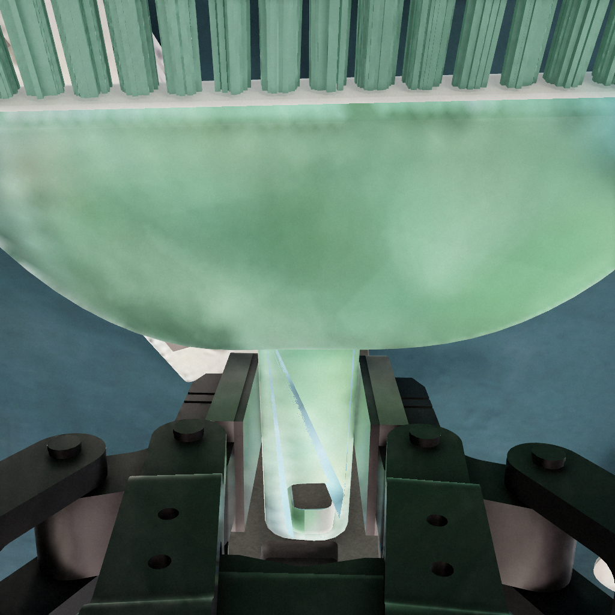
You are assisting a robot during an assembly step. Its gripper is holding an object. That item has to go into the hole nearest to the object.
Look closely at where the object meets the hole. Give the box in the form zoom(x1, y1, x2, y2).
zoom(120, 240, 490, 610)
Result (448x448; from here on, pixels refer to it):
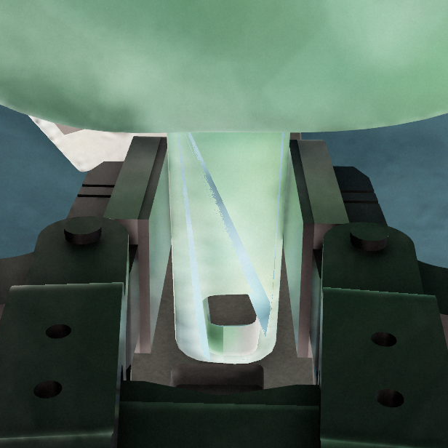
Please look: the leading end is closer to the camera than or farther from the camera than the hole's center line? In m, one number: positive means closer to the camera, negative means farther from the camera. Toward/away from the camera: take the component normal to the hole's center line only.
0.0018
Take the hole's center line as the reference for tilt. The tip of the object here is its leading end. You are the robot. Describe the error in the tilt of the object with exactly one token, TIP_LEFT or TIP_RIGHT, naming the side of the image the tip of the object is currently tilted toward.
TIP_LEFT
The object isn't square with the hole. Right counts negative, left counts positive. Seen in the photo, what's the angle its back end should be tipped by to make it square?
2°
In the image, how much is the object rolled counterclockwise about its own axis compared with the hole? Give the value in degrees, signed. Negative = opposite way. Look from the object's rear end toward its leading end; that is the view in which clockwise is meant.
1
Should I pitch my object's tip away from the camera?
Yes.
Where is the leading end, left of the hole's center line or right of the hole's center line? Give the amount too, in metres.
0.0028 m right
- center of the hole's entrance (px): x=217, y=382
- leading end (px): x=227, y=348
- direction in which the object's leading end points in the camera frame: [-0.01, 0.75, 0.66]
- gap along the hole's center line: 0.0199 m
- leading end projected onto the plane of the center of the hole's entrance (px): x=228, y=388
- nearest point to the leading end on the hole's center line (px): x=214, y=342
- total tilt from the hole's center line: 4°
